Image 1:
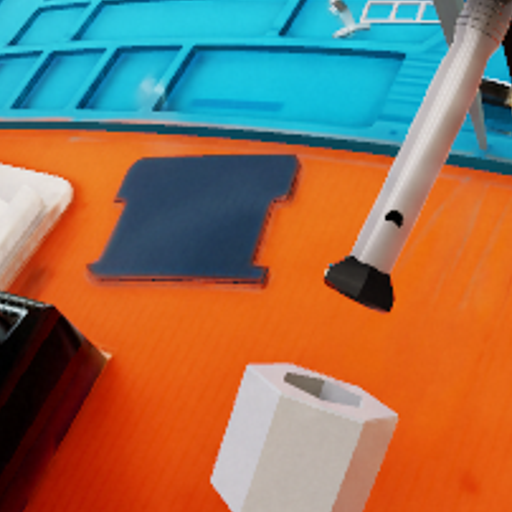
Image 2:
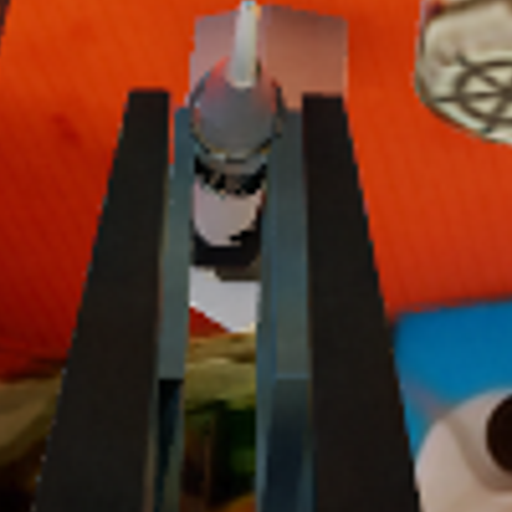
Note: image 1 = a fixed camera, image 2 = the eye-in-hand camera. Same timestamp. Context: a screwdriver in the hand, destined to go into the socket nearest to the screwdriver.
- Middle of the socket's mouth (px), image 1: [324, 389]
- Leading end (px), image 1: [353, 297]
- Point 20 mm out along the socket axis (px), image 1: [357, 289]
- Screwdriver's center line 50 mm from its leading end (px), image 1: [467, 58]
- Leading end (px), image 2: [223, 222]
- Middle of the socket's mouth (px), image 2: [238, 229]
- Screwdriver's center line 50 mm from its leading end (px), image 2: [230, 166]
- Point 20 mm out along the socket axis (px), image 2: [223, 221]
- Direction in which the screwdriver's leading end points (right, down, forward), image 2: [0.07, 0.31, 0.95]
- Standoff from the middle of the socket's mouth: 18.2 mm
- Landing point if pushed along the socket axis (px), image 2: [237, 229]
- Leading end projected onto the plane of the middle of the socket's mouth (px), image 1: [323, 388]
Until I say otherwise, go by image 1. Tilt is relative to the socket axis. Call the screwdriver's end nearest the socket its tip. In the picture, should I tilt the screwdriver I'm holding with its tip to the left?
No
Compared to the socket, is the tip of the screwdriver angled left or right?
Left.
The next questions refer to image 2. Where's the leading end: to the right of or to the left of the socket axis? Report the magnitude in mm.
Left, 0.3 mm
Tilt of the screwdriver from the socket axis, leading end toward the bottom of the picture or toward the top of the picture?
Down
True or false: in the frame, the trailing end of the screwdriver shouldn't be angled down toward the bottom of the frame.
False
